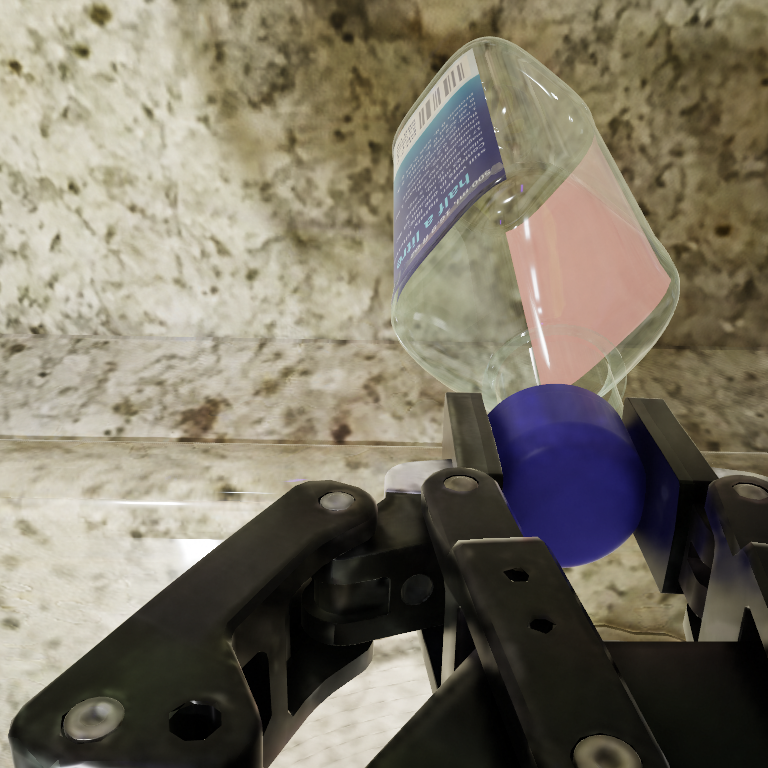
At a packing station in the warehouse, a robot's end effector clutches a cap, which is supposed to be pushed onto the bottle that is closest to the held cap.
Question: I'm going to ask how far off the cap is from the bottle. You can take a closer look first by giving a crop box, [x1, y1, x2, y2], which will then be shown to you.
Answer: [440, 320, 710, 590]
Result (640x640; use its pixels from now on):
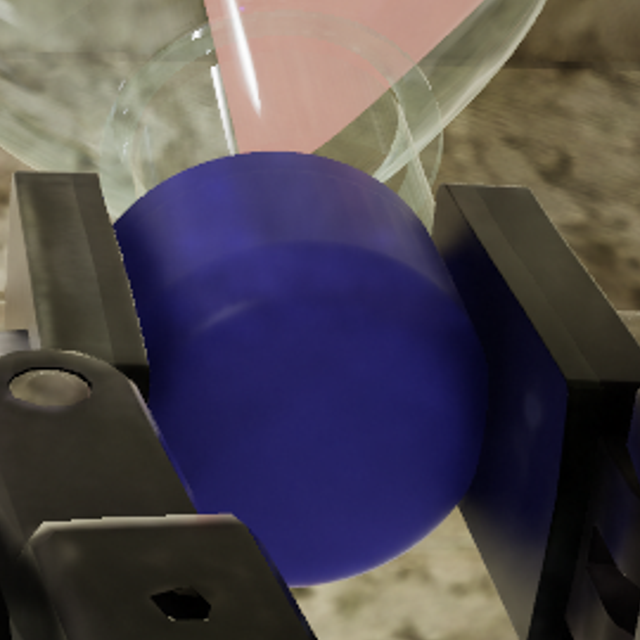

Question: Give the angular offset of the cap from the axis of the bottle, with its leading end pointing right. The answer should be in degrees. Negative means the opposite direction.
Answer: -3

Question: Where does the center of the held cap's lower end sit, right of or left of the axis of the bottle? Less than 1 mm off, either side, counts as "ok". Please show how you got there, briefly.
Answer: Leading end at (259, 316), bottle at (294, 254)
Gap along the axis ≈ 7.3 mm
Pushed straight on, it lands at (247, 260)
Its miss has a component of 47.3 px left
Scale that way ≈ 11.61 px/mm
Offset = 47.3 / 11.61 = 4.1 mm
So: Left

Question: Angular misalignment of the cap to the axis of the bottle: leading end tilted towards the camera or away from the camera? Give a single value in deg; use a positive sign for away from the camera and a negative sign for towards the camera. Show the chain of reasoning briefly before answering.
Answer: Leading end at (259, 316)
20 mm back along its center line: (301, 446)
If it were straight, that would be at (297, 490)
The difference has a component of 37.9 px towards the camera
At about 9.15 px/mm, that's 37.9 / 9.15 = 4.1 mm
Its rear end leans asin(4.1 / 20) = 12° that way, so its leading end points away from the camera
So: 12
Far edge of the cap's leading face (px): (297, 466)
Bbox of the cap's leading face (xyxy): [74, 148, 444, 472]
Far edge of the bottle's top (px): (317, 358)
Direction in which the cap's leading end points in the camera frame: [0.02, -0.41, 0.91]
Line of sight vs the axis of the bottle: 41°
